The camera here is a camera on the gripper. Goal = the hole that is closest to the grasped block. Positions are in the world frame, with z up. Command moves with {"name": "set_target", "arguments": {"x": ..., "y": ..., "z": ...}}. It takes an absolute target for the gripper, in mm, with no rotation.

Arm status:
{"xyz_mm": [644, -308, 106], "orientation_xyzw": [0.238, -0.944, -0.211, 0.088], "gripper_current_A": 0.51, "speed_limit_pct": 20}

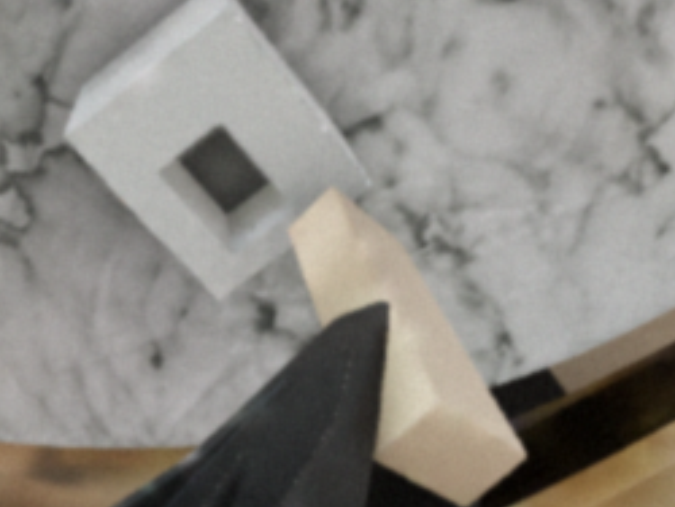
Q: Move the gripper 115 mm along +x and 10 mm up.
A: {"name": "set_target", "arguments": {"x": 759, "y": -308, "z": 116}}
